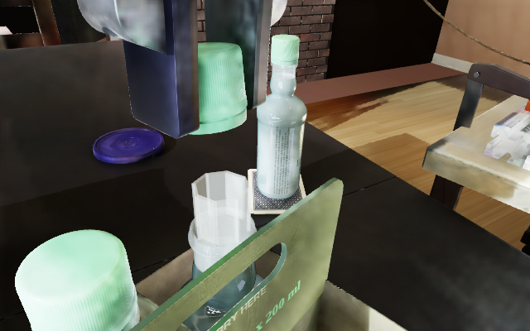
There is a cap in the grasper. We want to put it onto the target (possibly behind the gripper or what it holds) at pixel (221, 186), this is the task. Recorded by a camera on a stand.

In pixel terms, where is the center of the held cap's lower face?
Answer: (208, 120)
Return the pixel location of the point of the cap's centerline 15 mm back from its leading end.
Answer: (202, 73)
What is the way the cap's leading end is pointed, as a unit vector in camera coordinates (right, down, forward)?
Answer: [0.06, 0.89, 0.44]
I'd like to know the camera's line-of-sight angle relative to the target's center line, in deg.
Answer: 56.7
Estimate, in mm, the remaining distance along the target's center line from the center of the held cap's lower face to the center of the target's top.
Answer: 22.5 mm
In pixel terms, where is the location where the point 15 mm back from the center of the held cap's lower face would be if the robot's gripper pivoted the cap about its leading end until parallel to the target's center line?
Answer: (206, 74)
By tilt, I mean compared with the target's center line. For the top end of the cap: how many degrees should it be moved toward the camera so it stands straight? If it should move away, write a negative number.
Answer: +4.4°
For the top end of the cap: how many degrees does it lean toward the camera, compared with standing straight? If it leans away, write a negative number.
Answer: -4.4°
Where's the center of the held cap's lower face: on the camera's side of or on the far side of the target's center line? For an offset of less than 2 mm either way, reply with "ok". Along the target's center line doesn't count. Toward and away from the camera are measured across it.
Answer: Far side
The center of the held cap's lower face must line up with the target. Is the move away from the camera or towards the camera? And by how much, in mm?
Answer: 4.6 mm towards
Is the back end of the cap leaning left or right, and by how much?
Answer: Left, 4.3°
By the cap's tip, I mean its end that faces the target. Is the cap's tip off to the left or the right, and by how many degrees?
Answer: The right, 4.3°
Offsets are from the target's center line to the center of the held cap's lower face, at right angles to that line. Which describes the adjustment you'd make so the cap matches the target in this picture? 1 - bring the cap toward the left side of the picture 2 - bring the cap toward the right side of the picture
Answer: 2
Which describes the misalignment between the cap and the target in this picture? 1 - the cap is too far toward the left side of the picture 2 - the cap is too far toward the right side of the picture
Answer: 1
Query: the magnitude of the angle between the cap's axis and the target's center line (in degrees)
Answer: 6.2
